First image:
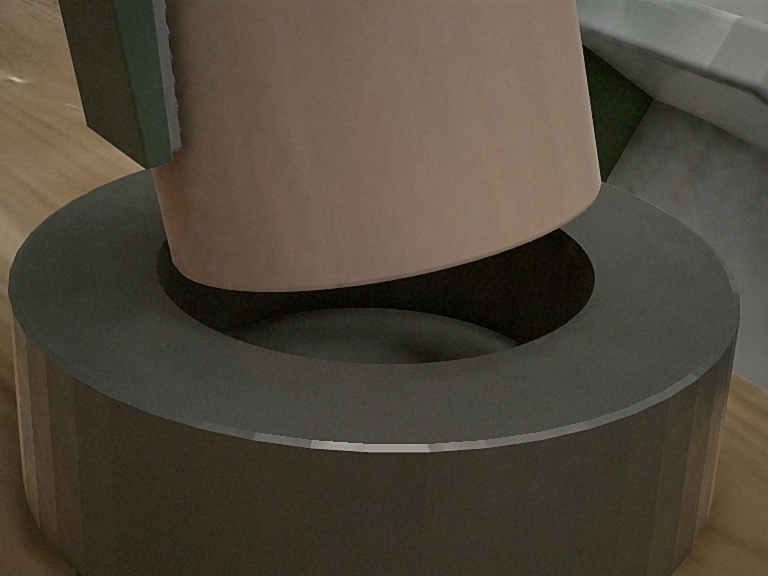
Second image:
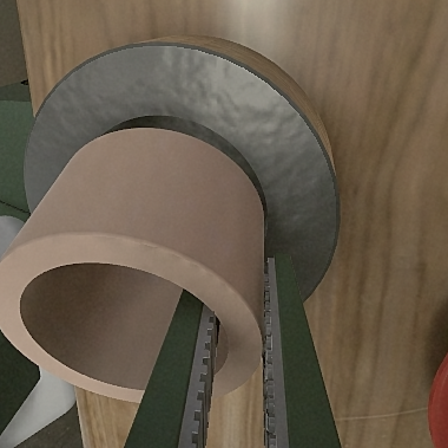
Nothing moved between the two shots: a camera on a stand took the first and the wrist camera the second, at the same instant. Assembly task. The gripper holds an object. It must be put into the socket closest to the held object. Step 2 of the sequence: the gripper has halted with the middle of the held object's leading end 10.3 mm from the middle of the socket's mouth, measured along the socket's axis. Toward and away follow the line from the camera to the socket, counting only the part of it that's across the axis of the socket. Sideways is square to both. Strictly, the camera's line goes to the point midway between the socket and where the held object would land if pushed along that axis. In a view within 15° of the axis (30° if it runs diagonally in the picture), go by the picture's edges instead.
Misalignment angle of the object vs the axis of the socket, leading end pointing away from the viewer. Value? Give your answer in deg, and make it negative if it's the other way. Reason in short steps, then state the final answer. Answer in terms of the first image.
If it were straight, the object would be seen about 67° from end-on
It's seen about 75° from end-on
Its tail end leans 75 - 67 = 8° away from the viewer, so its leading end points toward the viewer
=> -8

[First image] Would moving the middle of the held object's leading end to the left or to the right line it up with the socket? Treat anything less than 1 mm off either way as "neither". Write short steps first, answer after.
Leading end at (385, 217), socket at (376, 260)
Gap along the axis ≈ 10.3 mm
Pushed straight in, it lands at (384, 268)
Its miss has a component of 8.3 px to the right
Scale that way ≈ 5.35 px/mm
Offset = 8.3 / 5.35 = 1.6 mm
=> Left

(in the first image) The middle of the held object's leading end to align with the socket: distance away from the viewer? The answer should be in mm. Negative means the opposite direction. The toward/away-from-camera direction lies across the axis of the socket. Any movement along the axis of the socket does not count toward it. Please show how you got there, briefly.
The first image: leading end at (385, 217), socket at (376, 260)
The second image: leading end at (160, 216), socket at (167, 212)
Let g be the gap along the axis, d the offset away from the first image's camera, and s the offset to the right in the first image
s ≈ 1.5 mm
In the first image it looks 8.0 mm out along the axis: 0.91 g + 0.41 d = 8.0
In the second image it looks 2.8 mm out along the axis: 0.55 g + 0.83 d - 0.05 s = 2.8
Solving: g = 10.3 mm, d = -3.4 mm
=> 3.4

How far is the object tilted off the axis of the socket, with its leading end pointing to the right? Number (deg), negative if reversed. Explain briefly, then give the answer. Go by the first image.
Leading end at (385, 217)
30 mm back along its center line: (355, 56)
If it were straight, that would be at (391, 58)
The difference has a component of 36.3 px to the left
At about 5.69 px/mm, that's 36.3 / 5.69 = 6.4 mm
Its tail end leans asin(6.4 / 30) = 12° that way, so its leading end points to the right
=> 12
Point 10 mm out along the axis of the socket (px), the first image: (377, 211)
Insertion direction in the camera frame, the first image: [-0.03, 0.90, 0.43]
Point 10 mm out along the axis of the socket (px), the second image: (159, 224)
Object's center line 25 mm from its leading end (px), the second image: (144, 267)
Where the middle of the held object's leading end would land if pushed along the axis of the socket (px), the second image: (168, 204)
